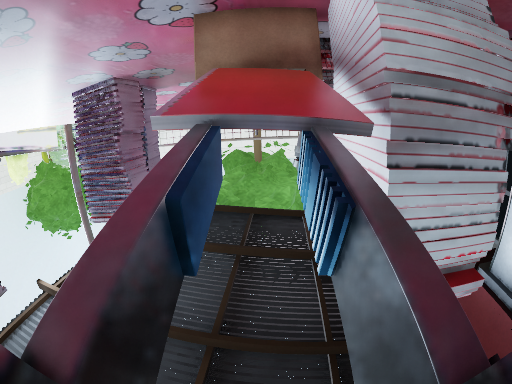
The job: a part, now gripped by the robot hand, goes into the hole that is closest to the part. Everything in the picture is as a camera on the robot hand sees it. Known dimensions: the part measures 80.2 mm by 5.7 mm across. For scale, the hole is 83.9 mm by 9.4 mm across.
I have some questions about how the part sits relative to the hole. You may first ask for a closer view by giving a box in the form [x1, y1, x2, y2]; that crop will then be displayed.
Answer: [170, 0, 370, 200]
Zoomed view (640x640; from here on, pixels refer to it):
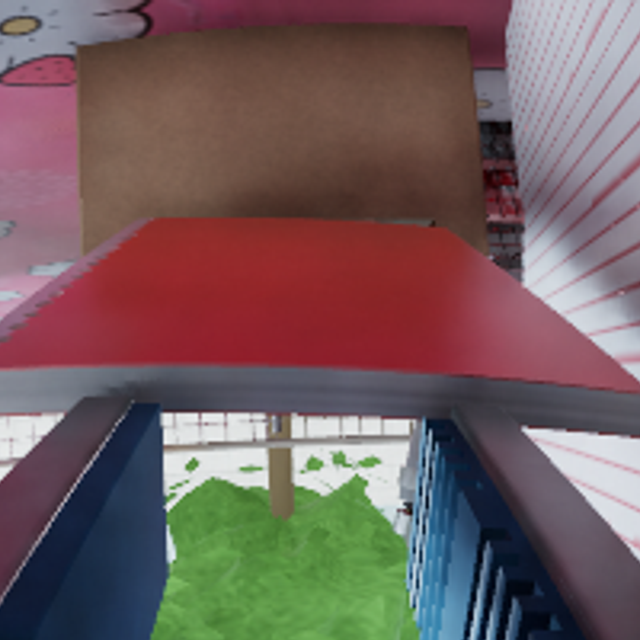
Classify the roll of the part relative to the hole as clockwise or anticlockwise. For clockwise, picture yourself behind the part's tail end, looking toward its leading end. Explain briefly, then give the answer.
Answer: Across its leading end, its midline runs from (138, 229) to (444, 238)
Matched to the hole, that would run from (139, 240) to (445, 226)
So it's rolled about 5° clockwise
=> Clockwise
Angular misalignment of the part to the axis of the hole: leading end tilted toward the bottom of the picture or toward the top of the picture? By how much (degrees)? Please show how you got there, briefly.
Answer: Leading end at (291, 228)
50 mm back along its center line: (293, 261)
If it were straight, that would be at (294, 177)
The difference has a component of 80.7 px toward the bottom of the picture
At about 4.74 px/mm, that's 80.7 / 4.74 = 17.0 mm
Its tail end leans asin(17.0 / 50) = 20° that way, so its leading end points toward the top of the picture
=> Up, 20°
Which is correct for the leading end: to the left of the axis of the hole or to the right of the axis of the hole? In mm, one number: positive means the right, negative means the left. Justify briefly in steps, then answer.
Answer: Leading end at (291, 228), hole at (285, 238)
Gap along the axis ≈ 14.6 mm
Pushed straight in, it lands at (291, 239)
Its miss has a component of 5.7 px to the right
Scale that way ≈ 3.62 px/mm
Offset = 5.7 / 3.62 = 1.6 mm
=> 1.6
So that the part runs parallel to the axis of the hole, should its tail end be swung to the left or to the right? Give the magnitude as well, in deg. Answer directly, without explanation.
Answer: 0°
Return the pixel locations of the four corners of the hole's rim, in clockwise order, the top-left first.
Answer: (135, 233), (434, 219), (436, 251), (136, 265)
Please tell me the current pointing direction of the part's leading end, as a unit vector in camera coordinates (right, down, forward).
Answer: [0.01, -0.59, 0.81]
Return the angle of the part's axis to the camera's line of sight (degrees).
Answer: 8°
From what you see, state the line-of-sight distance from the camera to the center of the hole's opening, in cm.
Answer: 22.2 cm
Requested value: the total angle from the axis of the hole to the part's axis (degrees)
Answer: 20°
